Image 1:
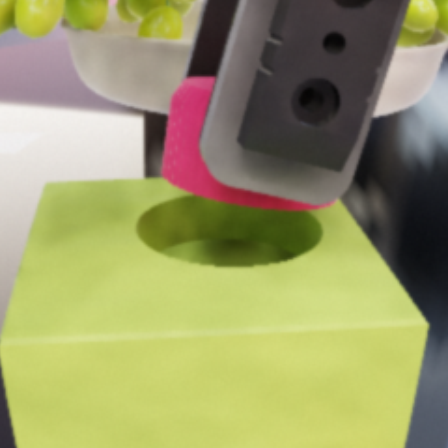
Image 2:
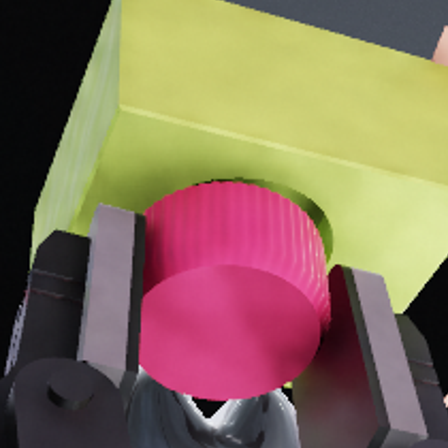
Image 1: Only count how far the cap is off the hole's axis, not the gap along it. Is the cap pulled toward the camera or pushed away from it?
pushed
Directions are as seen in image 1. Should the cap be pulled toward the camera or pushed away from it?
pulled
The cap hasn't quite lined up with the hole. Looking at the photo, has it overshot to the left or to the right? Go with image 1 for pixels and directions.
It has overshot to the right.
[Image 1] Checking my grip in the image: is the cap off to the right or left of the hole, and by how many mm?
Right, 3 mm
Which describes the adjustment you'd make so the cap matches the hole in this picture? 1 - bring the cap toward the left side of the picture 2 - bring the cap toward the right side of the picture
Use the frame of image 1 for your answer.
1
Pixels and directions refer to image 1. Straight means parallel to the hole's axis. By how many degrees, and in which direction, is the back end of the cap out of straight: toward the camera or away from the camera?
6°, away from the camera
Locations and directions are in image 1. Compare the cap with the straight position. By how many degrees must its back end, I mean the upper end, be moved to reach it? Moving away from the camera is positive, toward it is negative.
-6°
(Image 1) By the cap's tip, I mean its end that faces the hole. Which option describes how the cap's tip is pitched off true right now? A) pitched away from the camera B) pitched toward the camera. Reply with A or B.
B
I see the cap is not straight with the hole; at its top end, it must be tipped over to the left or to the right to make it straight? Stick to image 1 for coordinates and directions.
It must be tipped to the left.
